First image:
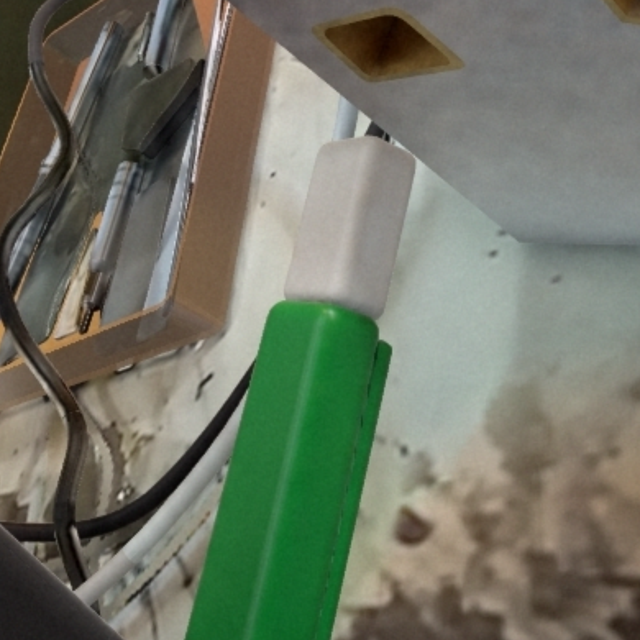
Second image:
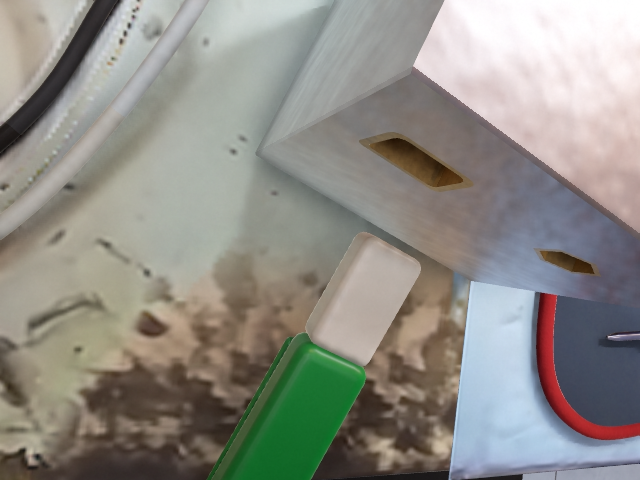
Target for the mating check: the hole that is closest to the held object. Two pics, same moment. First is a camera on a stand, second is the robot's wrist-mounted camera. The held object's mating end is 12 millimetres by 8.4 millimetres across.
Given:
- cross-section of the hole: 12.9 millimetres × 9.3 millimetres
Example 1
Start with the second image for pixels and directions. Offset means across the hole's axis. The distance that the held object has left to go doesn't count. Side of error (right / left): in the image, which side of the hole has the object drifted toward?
Right
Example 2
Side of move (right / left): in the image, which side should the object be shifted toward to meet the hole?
Left
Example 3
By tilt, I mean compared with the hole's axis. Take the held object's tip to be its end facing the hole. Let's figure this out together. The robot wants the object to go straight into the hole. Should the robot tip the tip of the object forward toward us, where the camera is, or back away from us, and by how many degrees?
Back away from us, 10 degrees.
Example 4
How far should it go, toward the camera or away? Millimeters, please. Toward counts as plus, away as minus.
+2 mm
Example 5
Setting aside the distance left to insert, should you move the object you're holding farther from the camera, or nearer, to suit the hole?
Nearer
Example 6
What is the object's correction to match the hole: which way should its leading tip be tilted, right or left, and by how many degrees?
Left, 5 degrees
